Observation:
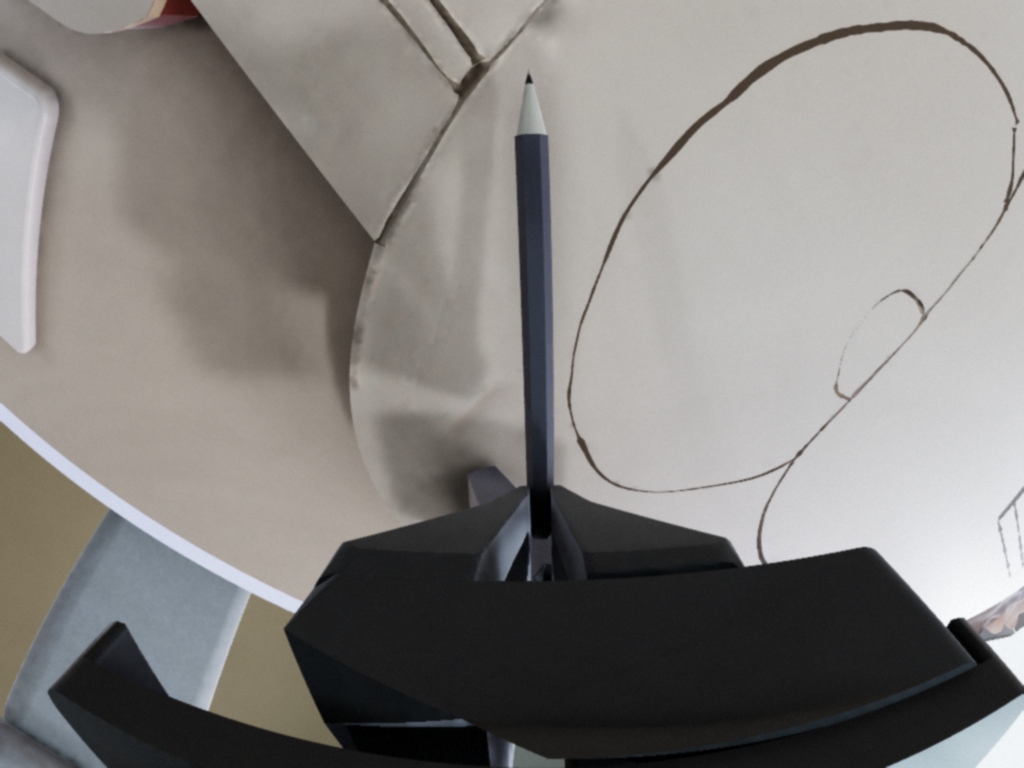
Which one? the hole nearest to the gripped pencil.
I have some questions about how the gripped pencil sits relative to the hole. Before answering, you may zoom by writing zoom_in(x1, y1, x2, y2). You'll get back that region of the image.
zoom_in(430, 400, 640, 610)
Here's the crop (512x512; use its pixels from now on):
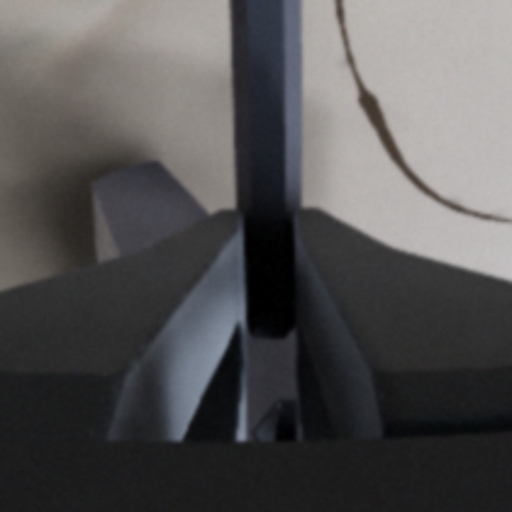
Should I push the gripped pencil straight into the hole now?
No. Tilt the gripped pencil's rear end 5° right and 13° towards the camera, pivoting on its leading end. Move the gripped pencil 5 mm right and 3 mm towards the camera. Then slide it straight in.
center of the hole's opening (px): (301, 433)
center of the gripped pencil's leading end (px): (270, 324)
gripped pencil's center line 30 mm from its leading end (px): (267, 95)
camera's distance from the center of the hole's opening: 14.8 cm
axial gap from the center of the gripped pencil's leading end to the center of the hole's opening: 18 mm
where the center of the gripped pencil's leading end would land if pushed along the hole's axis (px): (261, 407)
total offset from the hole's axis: 6 mm
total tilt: 14°
